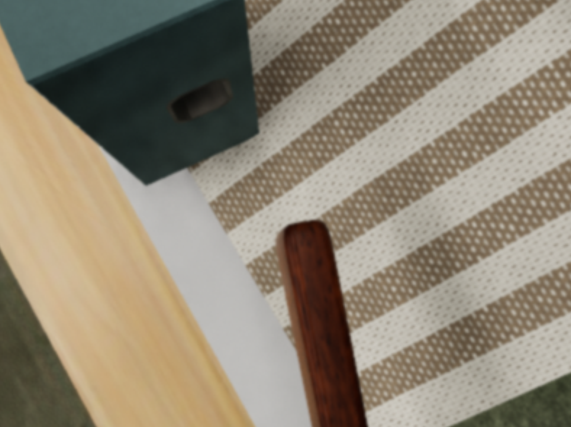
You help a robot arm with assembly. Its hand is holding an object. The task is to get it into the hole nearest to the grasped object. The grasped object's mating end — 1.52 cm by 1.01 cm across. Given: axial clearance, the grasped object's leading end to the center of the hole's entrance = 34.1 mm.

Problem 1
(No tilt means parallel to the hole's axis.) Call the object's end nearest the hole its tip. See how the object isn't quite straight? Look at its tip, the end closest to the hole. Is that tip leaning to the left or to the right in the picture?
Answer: Right

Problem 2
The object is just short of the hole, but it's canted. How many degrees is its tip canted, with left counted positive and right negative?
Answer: -14°

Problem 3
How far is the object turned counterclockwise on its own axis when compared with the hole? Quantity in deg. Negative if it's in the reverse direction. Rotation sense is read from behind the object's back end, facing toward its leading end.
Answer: -9

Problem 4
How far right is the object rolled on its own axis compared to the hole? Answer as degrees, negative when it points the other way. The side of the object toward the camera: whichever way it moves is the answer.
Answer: 9

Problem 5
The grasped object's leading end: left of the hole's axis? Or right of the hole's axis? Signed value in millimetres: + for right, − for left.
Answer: 8

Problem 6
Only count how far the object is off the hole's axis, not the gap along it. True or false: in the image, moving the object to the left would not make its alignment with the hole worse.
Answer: True

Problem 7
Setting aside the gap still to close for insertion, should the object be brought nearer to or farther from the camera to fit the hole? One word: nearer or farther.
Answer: farther

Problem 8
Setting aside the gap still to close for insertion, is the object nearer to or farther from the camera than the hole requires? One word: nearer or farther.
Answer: nearer

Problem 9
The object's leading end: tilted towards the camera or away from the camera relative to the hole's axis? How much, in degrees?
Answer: 0 degrees

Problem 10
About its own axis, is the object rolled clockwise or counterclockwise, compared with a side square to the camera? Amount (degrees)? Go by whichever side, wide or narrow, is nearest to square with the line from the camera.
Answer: 12 degrees clockwise

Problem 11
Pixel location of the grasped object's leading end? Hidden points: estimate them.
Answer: (298, 221)

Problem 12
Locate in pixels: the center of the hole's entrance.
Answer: (201, 102)

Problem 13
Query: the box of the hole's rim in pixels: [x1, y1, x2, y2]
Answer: [170, 81, 229, 120]

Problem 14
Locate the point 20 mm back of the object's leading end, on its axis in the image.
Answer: (316, 314)

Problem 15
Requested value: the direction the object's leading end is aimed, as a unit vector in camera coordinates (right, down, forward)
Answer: [-0.19, -0.98, 0.05]

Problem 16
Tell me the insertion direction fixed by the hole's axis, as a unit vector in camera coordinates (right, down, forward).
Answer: [-0.42, -0.91, 0.04]

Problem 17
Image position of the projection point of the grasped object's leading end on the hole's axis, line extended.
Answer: (264, 240)

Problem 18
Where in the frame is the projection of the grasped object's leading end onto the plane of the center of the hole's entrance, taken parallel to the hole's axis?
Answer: (231, 77)
